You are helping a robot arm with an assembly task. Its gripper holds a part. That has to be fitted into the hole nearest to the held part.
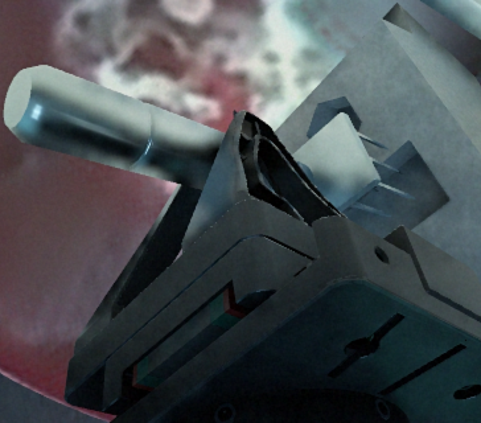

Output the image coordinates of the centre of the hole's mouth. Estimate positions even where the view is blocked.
(381, 207)
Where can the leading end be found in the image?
(356, 207)
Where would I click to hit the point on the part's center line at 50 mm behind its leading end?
(271, 180)
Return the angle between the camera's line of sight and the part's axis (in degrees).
36°
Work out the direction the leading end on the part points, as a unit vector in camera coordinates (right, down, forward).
[0.68, 0.18, 0.71]
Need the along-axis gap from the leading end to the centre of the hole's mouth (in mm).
19.0 mm
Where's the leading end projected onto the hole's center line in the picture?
(356, 207)
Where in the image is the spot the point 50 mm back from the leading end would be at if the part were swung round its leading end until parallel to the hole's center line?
(272, 205)
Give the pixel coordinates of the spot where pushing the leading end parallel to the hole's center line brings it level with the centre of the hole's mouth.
(381, 208)
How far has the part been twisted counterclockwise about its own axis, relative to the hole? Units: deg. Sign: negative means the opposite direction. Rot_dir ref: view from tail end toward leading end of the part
-1
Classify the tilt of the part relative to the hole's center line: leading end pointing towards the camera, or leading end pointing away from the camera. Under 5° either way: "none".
none
